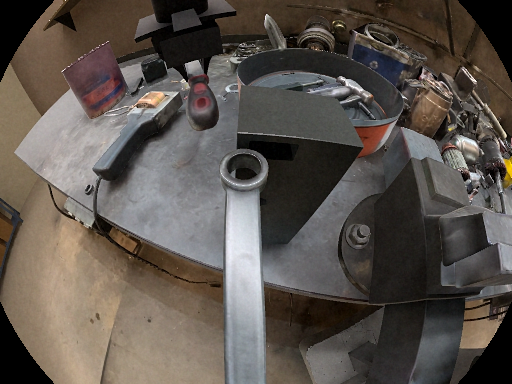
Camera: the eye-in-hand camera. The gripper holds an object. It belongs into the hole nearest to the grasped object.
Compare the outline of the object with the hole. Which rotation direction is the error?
Counterclockwise
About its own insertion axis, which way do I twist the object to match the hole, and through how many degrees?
Clockwise, through 3 degrees.
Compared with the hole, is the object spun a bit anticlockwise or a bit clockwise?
anticlockwise
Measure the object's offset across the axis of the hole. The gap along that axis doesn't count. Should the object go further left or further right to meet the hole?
right
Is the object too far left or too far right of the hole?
left
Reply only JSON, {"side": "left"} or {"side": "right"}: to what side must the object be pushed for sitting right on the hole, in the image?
{"side": "right"}
